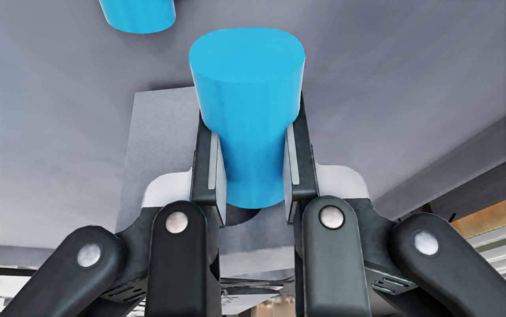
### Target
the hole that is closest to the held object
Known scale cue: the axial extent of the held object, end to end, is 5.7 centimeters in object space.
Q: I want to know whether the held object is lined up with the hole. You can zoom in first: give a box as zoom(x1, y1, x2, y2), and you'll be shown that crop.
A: zoom(120, 40, 380, 300)
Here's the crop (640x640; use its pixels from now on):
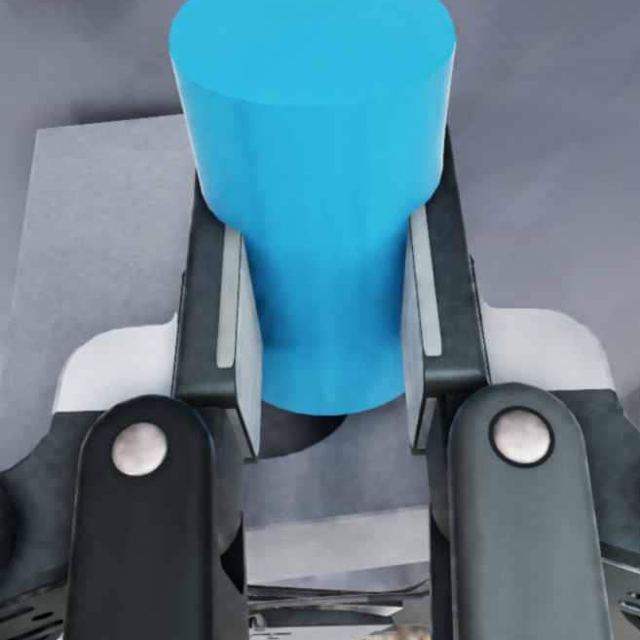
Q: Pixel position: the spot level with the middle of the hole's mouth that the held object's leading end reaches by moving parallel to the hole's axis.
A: [332, 381]
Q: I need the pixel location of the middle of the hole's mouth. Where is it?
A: [263, 390]
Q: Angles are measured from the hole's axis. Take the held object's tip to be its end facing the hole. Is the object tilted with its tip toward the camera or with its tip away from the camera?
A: It's tilted 4° with its tip toward the camera.
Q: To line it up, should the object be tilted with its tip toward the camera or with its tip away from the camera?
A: Tilt it 4° with its tip away from the camera.
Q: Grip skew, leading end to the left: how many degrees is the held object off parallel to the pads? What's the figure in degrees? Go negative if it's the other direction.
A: +1
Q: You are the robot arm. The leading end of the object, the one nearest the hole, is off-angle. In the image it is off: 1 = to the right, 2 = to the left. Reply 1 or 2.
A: 2
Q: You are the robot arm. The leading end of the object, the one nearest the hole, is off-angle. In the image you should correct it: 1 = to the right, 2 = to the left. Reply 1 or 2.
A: 1
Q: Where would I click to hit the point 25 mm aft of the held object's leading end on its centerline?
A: [329, 246]
